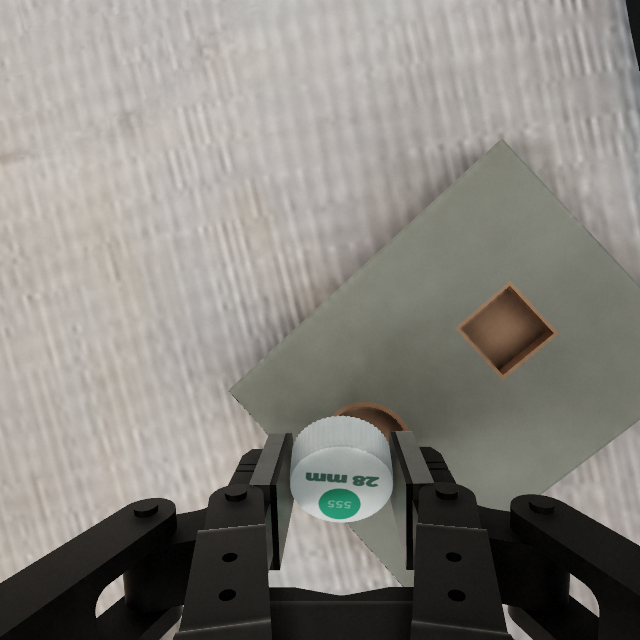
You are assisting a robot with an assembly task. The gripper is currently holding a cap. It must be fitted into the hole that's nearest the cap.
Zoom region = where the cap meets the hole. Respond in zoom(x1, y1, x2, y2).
zoom(250, 350, 480, 580)
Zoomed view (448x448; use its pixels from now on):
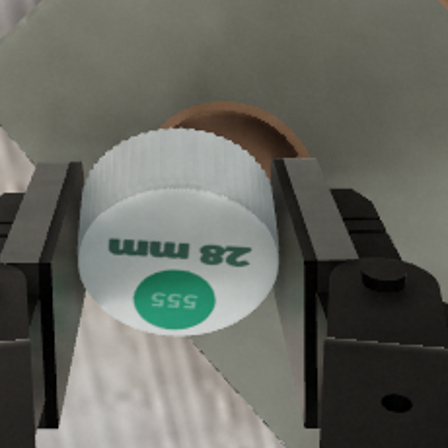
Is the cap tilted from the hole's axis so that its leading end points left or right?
Left
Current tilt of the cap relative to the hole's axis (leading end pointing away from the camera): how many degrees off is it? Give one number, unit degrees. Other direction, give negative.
-19
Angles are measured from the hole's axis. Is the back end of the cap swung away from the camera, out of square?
Yes
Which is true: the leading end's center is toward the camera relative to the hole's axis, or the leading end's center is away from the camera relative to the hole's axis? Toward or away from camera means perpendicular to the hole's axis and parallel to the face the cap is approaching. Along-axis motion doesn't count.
Toward
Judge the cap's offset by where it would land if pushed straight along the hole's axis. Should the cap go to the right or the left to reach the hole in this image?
The right
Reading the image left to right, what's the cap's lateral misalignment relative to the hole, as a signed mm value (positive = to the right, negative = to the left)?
-7.6 mm
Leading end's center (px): [177, 205]
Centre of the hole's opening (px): [225, 191]
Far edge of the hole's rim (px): [207, 268]
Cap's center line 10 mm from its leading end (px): [178, 250]
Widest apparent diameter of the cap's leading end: 193 px
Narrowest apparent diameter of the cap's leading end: 150 px
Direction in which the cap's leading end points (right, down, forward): [0.03, -0.44, 0.90]
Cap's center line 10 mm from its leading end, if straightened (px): [170, 228]
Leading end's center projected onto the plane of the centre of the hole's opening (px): [194, 146]
